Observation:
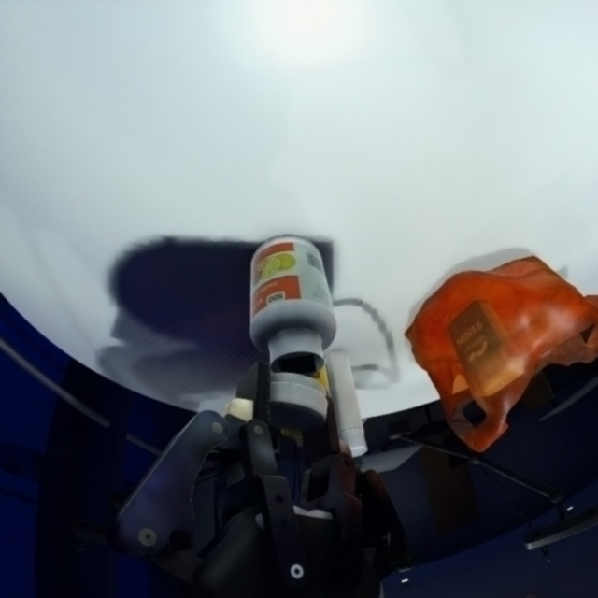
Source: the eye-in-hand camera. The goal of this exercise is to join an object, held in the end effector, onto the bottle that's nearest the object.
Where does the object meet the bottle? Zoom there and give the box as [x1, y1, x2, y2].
[210, 310, 340, 440]
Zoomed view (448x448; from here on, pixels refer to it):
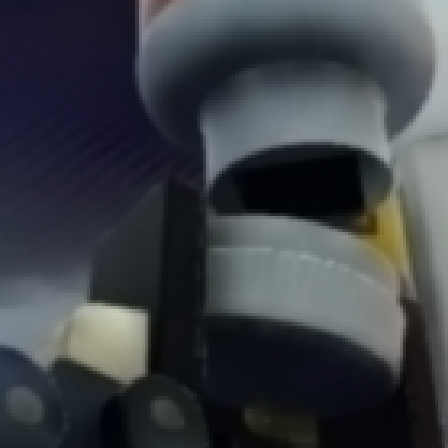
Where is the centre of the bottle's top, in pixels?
(301, 192)
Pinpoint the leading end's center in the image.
(284, 275)
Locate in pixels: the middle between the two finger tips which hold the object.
(264, 272)
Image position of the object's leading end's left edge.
(173, 262)
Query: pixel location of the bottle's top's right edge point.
(393, 182)
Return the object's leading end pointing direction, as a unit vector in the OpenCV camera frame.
[0.14, -0.70, 0.70]
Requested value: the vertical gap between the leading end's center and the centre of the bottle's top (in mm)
18.0 mm
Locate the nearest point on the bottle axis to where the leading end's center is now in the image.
(311, 286)
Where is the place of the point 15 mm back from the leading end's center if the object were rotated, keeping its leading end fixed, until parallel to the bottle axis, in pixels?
(293, 362)
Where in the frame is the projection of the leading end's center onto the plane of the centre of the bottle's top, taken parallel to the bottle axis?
(275, 178)
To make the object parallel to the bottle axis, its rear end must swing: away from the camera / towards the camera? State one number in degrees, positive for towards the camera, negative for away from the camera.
-3
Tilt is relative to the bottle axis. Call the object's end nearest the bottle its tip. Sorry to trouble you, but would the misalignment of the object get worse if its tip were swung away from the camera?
Yes
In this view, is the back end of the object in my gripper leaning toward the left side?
Yes
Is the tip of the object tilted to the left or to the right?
The tip is tilted to the right.
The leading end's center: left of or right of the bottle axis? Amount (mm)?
left, 4.1 mm
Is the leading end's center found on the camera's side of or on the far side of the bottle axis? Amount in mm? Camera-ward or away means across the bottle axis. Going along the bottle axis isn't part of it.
camera's side, 5.6 mm
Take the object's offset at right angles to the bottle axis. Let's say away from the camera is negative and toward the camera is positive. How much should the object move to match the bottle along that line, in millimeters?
-5.6 mm
